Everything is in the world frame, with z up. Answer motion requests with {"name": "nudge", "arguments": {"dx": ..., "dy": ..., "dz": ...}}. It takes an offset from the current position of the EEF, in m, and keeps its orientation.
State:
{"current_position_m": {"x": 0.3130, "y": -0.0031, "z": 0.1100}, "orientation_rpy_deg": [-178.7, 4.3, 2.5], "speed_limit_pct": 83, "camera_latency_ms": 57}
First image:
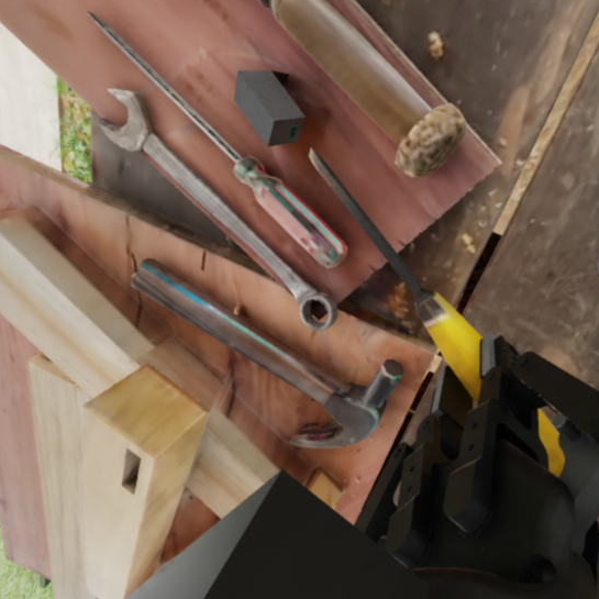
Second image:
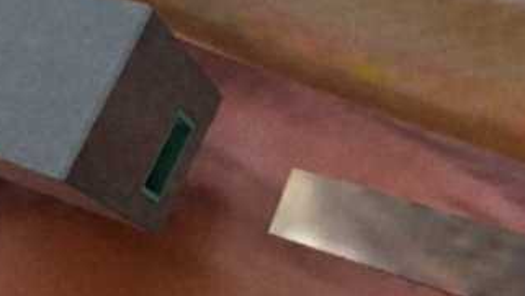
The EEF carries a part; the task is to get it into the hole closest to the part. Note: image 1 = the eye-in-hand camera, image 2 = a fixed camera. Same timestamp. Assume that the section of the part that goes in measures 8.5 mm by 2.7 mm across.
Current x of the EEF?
0.3130
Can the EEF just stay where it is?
{"name": "nudge", "arguments": {"dx": 0.0000, "dy": 0.0000, "dz": 0.0000}}
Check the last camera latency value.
57 ms
